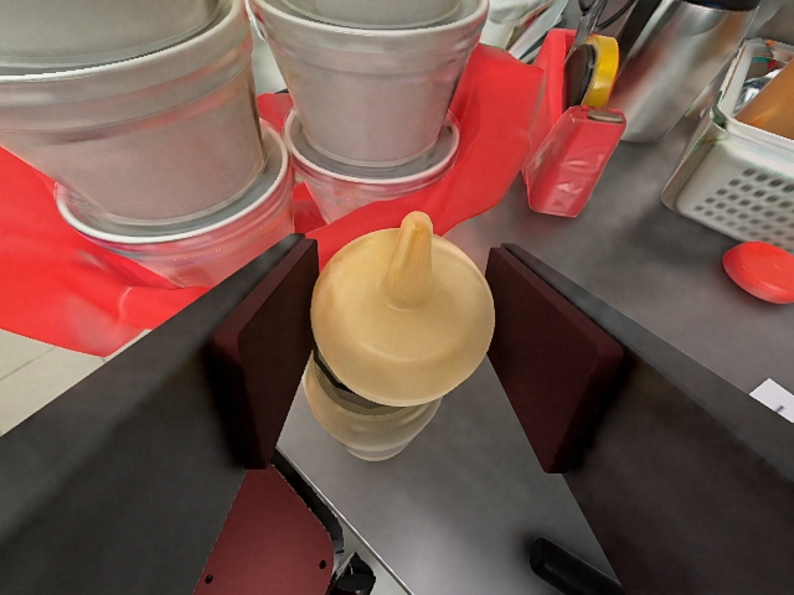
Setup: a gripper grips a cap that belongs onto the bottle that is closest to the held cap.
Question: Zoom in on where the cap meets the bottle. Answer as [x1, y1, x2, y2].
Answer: [210, 100, 600, 490]
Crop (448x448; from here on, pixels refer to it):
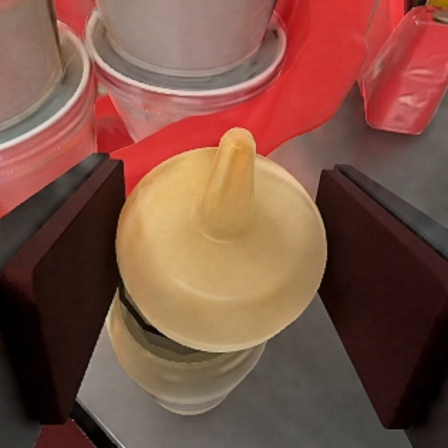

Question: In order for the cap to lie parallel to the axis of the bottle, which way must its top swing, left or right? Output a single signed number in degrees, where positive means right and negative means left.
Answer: 0

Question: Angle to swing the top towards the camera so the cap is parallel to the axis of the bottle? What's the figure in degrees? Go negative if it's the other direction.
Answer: -6

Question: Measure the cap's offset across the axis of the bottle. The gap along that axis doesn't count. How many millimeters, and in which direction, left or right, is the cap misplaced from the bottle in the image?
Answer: 6.7 mm, right

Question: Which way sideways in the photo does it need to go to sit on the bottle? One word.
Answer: left
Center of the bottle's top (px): [190, 267]
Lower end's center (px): [218, 256]
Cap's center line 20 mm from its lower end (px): [225, 216]
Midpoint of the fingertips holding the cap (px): [220, 214]
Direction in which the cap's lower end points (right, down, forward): [-0.05, 0.43, 0.90]
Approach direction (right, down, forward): [-0.05, 0.52, 0.85]
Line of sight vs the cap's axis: 21°
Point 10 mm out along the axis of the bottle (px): [189, 249]
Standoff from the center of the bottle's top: 7.5 mm
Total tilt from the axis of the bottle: 6°
